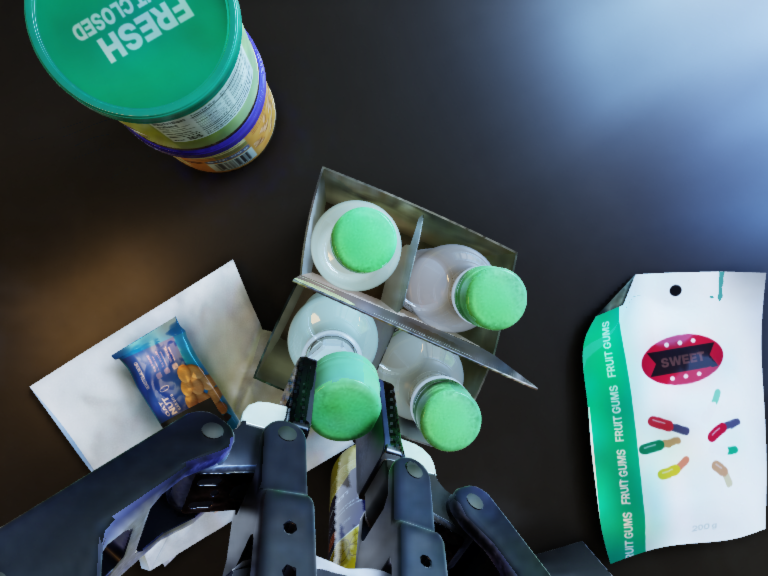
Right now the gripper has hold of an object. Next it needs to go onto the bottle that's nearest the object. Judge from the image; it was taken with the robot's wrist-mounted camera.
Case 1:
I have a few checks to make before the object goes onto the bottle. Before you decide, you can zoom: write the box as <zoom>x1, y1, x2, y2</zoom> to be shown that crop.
<zoom>250, 290, 400, 440</zoom>
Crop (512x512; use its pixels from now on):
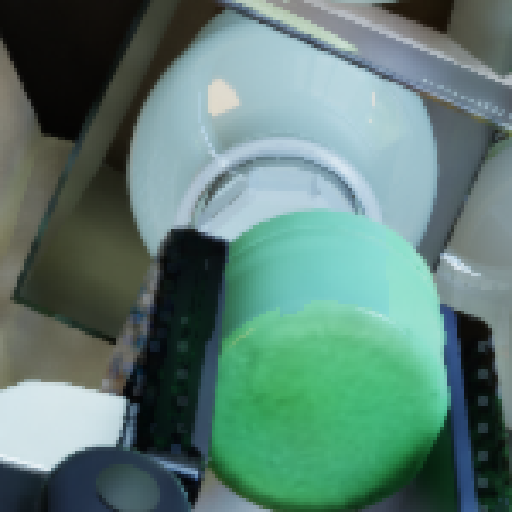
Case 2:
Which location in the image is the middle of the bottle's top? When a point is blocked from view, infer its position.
(276, 276)
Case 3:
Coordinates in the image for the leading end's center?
(317, 316)
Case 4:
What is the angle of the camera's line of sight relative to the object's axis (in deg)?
32 deg
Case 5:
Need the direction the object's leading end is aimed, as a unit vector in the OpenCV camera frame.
[-0.10, -0.35, 0.93]
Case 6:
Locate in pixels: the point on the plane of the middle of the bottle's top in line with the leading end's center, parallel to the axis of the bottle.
(316, 288)
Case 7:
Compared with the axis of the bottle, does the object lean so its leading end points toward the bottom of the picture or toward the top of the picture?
up
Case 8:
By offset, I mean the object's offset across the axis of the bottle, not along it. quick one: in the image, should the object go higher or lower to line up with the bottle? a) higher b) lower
a
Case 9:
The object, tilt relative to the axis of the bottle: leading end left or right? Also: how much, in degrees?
0 deg
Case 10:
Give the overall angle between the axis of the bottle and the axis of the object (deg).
17 deg
